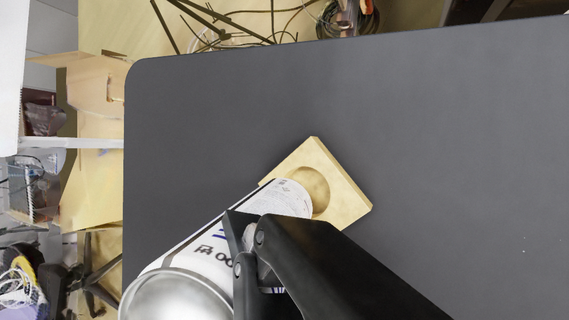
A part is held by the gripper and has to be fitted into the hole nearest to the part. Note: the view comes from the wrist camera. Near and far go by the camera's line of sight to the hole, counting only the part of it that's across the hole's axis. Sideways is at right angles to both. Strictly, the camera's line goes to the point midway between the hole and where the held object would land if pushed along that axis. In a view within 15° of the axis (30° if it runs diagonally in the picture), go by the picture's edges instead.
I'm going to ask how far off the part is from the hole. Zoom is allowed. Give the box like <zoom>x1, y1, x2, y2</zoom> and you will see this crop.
<zoom>120, 10, 430, 320</zoom>
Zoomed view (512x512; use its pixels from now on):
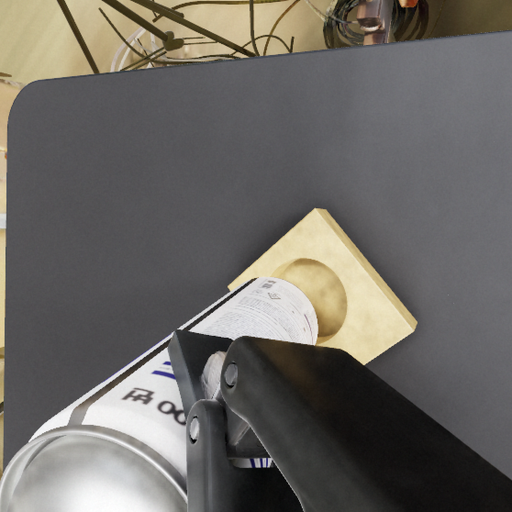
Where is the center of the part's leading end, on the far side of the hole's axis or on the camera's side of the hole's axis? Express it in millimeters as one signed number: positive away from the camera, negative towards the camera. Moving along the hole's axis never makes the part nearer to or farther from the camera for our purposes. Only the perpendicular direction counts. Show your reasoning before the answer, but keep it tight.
Leading end at (270, 322), hole at (303, 301)
Gap along the axis ≈ 40.0 mm
Pushed straight in, it lands at (293, 310)
Its miss has a component of 13.0 px away from the camera
Scale that way ≈ 1.3 px/mm
Offset = 13.0 / 1.3 = 10.0 mm
Answer: 10.0
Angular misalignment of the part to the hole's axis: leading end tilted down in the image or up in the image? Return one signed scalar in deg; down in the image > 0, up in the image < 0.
-9
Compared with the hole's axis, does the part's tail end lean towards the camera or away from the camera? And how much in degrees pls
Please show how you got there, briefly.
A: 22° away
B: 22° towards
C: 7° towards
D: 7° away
Leading end at (270, 322)
50 mm back along its center line: (247, 353)
If it were straight, that would be at (230, 343)
The difference has a component of 9.8 px towards the camera
At about 1.68 px/mm, that's 9.8 / 1.68 = 5.8 mm
Its tail end leans asin(5.8 / 50) = 7° that way, so its leading end points away from the camera
Answer: C
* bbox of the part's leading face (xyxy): [226, 276, 317, 367]
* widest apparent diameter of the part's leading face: 94 px
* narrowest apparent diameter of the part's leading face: 87 px
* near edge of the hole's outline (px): (341, 282)
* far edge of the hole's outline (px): (269, 319)
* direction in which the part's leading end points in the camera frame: [0.24, -0.13, 0.96]
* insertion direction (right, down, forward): [0.41, -0.05, 0.91]
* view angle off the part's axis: 23°
